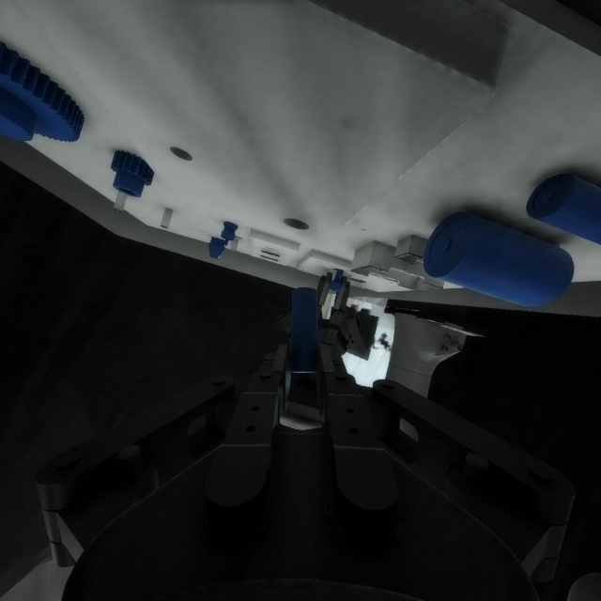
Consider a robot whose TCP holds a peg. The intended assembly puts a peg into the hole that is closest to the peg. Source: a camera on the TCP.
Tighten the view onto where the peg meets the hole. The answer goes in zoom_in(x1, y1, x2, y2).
zoom_in(170, 210, 390, 430)
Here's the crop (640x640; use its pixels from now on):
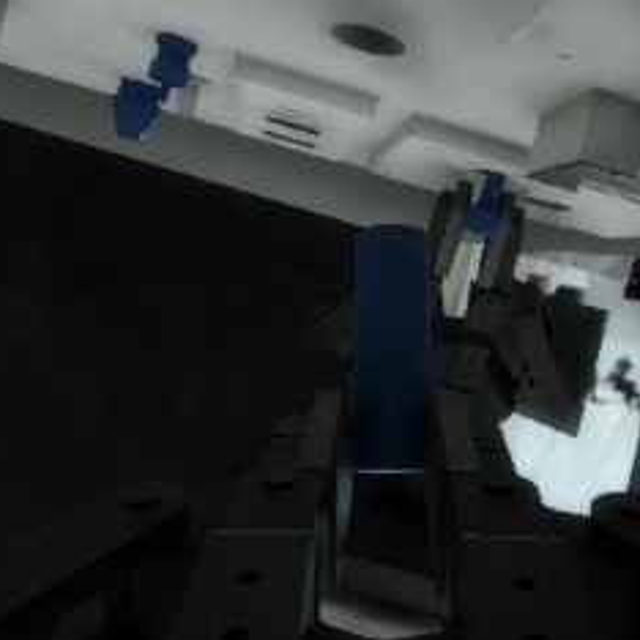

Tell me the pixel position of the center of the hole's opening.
[367, 41]

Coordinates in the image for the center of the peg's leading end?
[392, 234]

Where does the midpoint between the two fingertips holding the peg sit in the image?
[388, 451]

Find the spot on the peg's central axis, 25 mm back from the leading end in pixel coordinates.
[391, 347]

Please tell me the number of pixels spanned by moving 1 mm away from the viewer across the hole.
1.5

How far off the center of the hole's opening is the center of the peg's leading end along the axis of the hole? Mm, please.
39.1 mm

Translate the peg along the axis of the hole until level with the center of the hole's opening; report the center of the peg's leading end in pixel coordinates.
[436, 64]

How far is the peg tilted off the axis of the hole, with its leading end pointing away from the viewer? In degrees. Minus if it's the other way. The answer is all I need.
15

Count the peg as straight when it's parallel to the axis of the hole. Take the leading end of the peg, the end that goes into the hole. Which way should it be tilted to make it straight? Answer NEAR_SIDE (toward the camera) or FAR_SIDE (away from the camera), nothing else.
NEAR_SIDE

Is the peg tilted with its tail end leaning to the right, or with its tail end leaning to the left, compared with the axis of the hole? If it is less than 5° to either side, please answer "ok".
Right

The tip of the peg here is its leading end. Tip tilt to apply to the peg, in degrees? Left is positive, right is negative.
-13°

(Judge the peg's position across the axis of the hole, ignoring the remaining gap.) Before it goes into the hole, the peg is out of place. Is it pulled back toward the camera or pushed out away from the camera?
Pushed out

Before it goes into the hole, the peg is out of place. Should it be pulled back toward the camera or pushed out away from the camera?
Pulled back

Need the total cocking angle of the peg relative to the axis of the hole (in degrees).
20
